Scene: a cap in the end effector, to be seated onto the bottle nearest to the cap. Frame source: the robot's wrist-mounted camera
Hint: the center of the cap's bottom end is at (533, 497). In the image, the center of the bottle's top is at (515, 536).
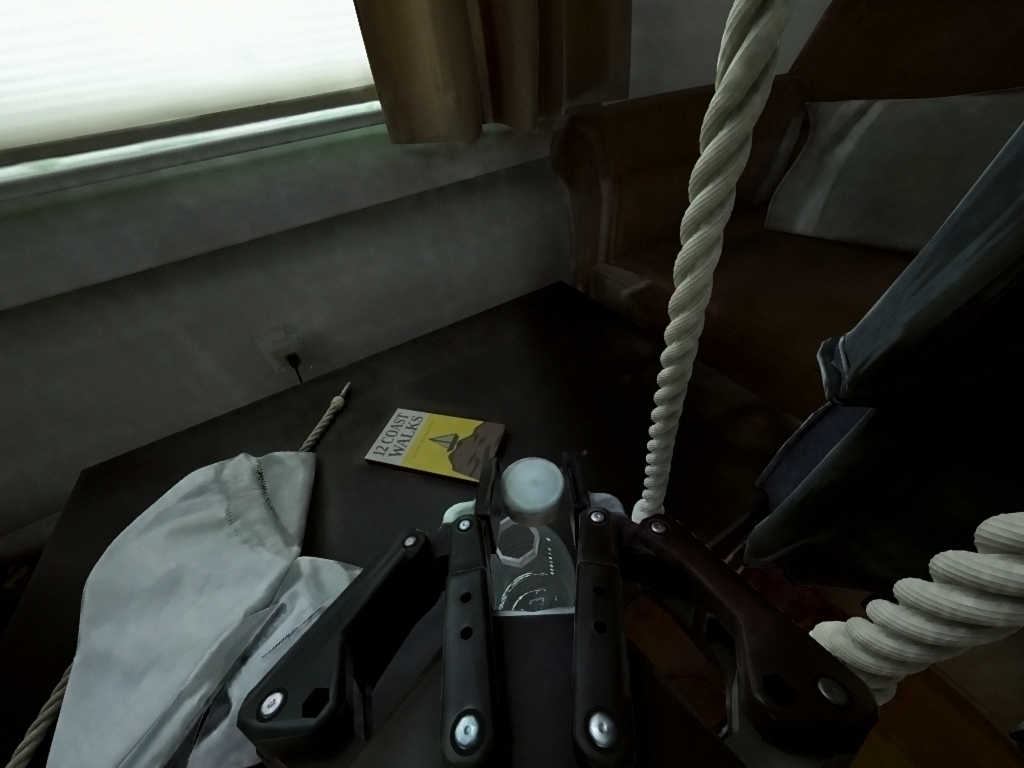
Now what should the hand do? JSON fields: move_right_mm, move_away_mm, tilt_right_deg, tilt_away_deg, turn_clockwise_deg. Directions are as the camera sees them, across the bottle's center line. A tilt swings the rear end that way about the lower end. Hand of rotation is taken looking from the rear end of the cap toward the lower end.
{"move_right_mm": -12.7, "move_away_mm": -4.0, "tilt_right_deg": 0, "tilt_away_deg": -4, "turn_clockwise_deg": 0}

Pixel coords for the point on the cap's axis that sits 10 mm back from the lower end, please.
(531, 484)

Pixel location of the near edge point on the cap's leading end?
(540, 527)

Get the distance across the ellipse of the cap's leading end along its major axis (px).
64 px

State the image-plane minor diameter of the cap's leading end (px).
57 px

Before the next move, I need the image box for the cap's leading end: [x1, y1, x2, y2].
[502, 470, 565, 527]

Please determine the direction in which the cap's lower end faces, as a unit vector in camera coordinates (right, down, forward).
[0.13, 0.77, 0.63]

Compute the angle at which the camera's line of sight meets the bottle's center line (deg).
23°

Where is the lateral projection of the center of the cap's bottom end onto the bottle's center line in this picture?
(508, 511)

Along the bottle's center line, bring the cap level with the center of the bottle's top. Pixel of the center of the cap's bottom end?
(537, 523)

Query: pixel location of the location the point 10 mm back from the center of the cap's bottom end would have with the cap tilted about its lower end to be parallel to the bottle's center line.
(531, 486)
